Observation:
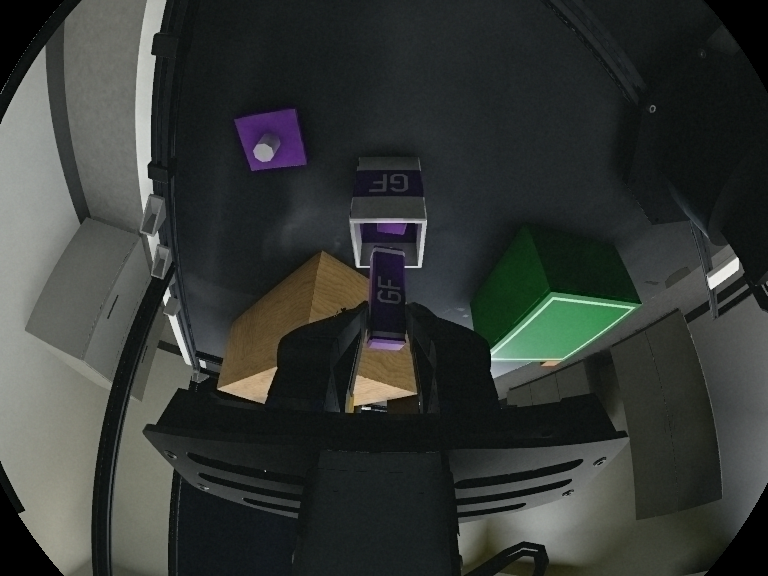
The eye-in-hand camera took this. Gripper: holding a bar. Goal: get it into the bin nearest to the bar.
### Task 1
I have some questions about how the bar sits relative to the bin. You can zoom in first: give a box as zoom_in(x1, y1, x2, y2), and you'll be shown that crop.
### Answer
zoom_in(270, 190, 470, 390)
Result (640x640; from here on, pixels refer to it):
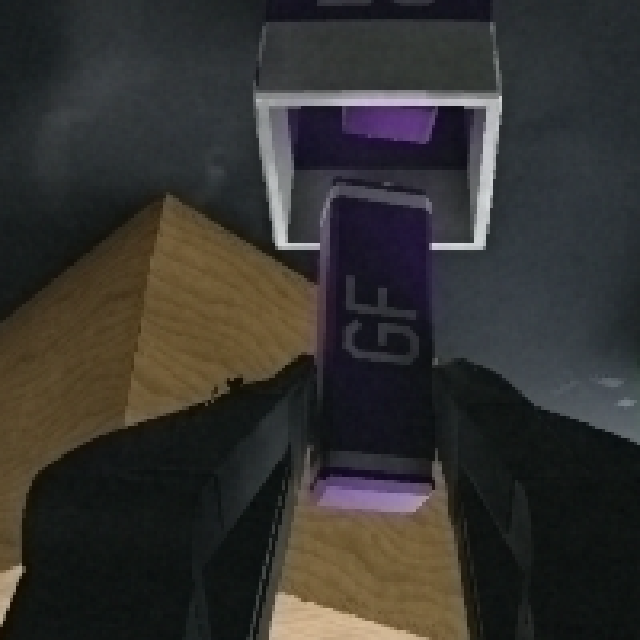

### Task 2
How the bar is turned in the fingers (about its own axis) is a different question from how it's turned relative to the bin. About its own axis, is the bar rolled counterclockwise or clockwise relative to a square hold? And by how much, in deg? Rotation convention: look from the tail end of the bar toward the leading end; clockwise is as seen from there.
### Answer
14 degrees clockwise

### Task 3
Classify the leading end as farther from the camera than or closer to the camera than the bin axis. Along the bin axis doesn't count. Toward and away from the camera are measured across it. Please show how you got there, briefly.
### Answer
Leading end at (375, 196), bin at (378, 179)
Gap along the axis ≈ 11.7 mm
Pushed straight in, it lands at (376, 155)
Its miss has a component of 24.1 px closer to the camera
Scale that way ≈ 3.2 px/mm
Offset = 24.1 / 3.2 = 7.5 mm
Answer: closer

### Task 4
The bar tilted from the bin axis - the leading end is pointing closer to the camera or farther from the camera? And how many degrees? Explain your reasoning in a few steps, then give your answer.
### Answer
Leading end at (375, 196)
50 mm back along its center line: (372, 425)
If it were straight, that would be at (371, 415)
The difference has a component of 11.0 px farther from the camera
At about 2.69 px/mm, that's 11.0 / 2.69 = 4.1 mm
Its tail end leans asin(4.1 / 50) = 5° that way, so its leading end points closer to the camera
Answer: 5 degrees closer

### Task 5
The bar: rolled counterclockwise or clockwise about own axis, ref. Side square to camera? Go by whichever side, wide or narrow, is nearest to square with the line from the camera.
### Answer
clockwise
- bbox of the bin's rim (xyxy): [267, 105, 487, 243]
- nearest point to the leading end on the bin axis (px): (378, 220)
